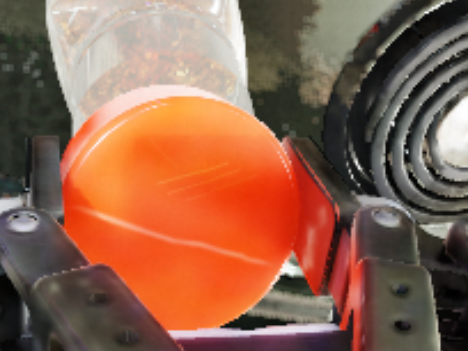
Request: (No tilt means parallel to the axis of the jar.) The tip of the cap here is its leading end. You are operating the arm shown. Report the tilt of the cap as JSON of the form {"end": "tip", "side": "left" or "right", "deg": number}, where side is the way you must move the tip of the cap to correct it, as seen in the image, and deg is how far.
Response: {"end": "tip", "side": "right", "deg": 7}
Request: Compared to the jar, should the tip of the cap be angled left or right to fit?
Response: Right.
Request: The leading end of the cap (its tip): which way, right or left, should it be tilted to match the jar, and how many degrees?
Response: Right, 7°
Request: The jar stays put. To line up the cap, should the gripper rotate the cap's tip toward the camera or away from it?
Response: Rotate the tip 26° toward the camera.
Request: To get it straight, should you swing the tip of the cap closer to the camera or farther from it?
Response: closer
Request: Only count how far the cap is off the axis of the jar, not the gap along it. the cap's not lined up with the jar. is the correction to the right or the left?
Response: to the right
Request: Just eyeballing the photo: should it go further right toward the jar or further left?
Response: It should go further right.
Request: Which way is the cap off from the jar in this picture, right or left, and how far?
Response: Left, 2 mm
